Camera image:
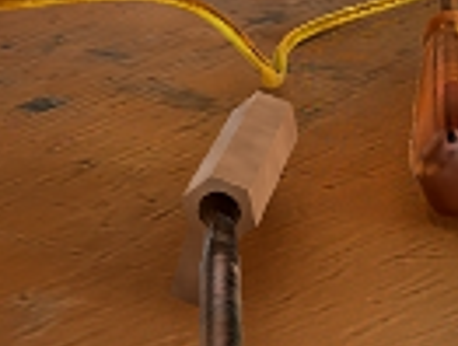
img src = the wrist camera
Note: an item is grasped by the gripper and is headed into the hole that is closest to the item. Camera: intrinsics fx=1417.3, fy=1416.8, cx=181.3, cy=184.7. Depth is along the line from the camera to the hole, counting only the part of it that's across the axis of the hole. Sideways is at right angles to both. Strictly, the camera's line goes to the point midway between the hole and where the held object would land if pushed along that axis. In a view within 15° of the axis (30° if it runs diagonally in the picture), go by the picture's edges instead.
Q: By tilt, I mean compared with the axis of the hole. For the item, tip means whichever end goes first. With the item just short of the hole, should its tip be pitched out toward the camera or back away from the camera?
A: Out toward the camera
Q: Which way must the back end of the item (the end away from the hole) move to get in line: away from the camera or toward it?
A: Away from the camera
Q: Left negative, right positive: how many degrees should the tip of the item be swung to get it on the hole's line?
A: 11°
